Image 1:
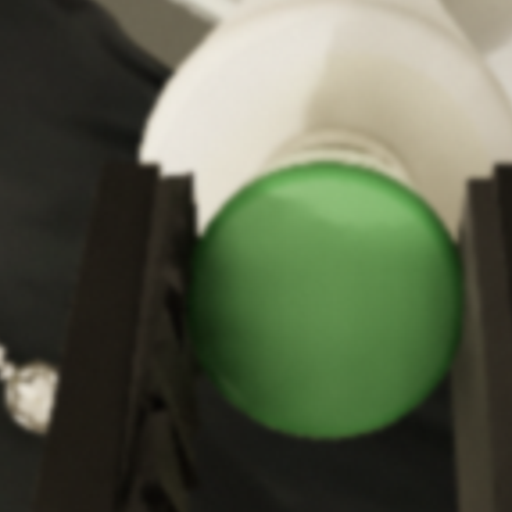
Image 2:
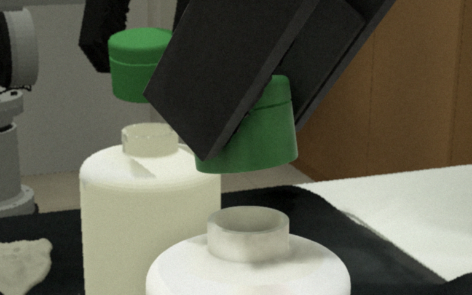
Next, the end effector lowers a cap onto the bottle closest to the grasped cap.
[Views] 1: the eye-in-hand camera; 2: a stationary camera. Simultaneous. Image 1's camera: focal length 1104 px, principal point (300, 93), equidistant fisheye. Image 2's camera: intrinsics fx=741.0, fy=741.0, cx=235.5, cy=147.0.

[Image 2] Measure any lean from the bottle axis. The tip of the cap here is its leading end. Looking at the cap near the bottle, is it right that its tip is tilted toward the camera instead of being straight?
Yes
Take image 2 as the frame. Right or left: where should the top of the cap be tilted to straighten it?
right
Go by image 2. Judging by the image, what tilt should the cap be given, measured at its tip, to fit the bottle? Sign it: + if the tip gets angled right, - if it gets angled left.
-8°
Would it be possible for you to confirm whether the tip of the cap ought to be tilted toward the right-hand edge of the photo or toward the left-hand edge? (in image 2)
It ought to be tilted toward the left-hand edge.
